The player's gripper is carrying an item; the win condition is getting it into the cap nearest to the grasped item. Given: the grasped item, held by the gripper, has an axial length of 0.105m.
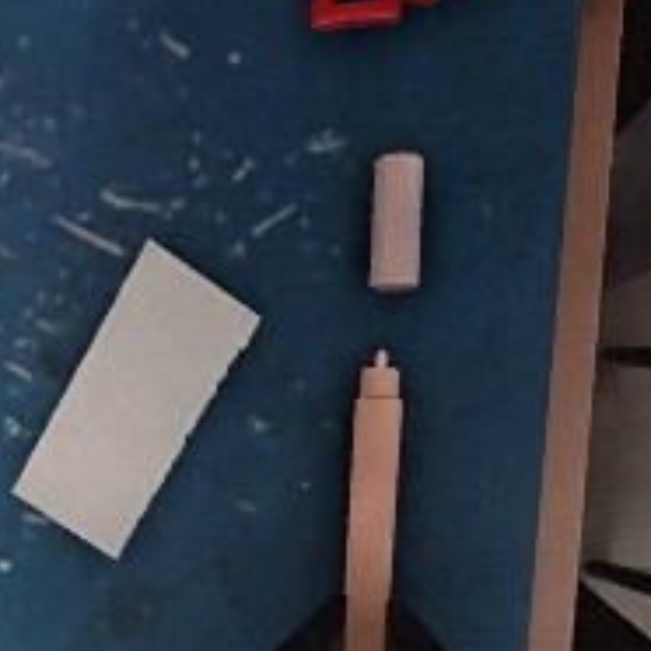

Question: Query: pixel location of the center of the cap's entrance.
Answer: [393, 287]
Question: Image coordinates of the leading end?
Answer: [381, 350]
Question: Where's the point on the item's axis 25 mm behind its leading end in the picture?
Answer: [375, 452]
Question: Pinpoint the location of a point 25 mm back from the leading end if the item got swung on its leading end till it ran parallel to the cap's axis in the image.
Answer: [377, 452]
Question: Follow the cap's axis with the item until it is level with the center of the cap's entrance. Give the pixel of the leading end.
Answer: [384, 289]
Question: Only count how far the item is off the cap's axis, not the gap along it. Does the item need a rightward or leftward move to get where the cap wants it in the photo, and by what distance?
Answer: Rightward, 2.2 mm
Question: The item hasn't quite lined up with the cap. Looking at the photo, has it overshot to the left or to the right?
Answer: It has overshot to the left.
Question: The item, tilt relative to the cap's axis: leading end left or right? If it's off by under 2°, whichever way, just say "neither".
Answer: neither
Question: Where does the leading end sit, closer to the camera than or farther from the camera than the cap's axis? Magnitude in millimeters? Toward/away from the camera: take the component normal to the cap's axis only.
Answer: Hard to tell from this view: probably between 11.0 mm closer and 11.0 mm farther. A closer look or another angle would help.
